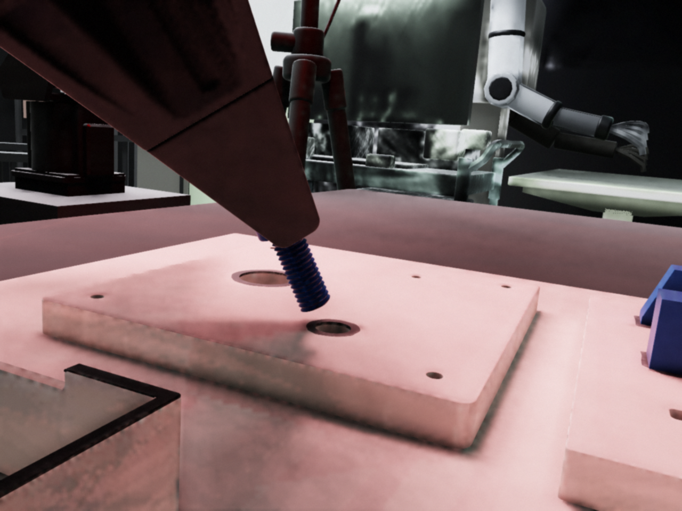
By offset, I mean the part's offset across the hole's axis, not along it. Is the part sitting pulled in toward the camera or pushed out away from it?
Pushed out away from the camera, 3.9 mm.

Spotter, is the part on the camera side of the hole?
No

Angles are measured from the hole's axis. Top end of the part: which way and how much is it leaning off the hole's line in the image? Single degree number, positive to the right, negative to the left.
-25.7°

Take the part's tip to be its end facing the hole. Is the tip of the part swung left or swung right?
It's swung right.

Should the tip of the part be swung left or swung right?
It should be swung left.

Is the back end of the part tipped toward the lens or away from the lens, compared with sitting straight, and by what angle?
Toward the lens, 4.7°

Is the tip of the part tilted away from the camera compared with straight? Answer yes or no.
yes

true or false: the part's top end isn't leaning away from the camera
true

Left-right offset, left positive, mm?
4.6 mm

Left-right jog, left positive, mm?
-4.6 mm

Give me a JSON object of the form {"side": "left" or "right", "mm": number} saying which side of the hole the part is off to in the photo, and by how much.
{"side": "left", "mm": 4.6}
